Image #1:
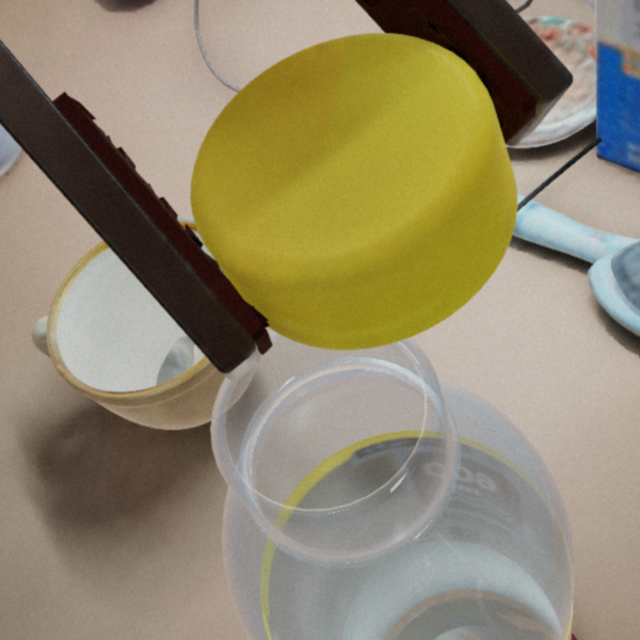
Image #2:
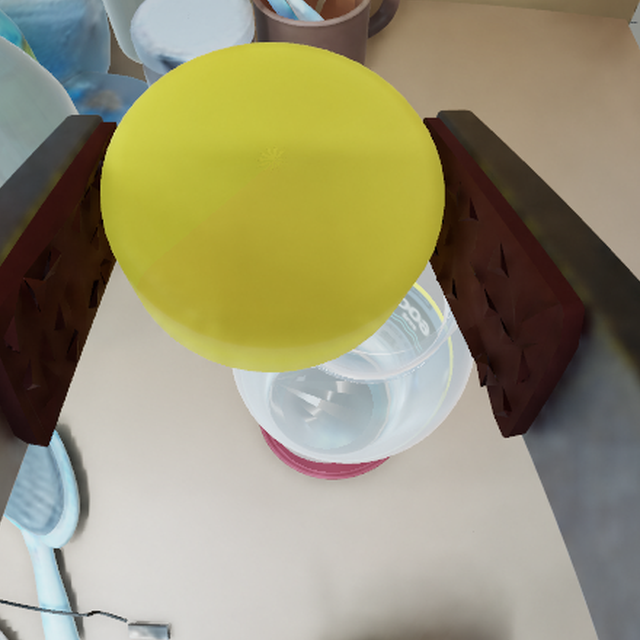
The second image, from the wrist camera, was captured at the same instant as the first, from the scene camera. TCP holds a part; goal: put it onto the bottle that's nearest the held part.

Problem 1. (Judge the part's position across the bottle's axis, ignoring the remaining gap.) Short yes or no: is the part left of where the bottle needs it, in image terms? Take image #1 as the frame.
No

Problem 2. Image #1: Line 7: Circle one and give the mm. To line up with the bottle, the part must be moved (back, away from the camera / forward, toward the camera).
Forward, toward the camera, 9.1 mm

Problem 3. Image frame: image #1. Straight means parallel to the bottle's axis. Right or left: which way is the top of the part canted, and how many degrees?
Left, 5 degrees

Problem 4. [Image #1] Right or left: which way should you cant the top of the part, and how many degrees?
Right, 5 degrees

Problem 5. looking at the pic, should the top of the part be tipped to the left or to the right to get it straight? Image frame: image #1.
right
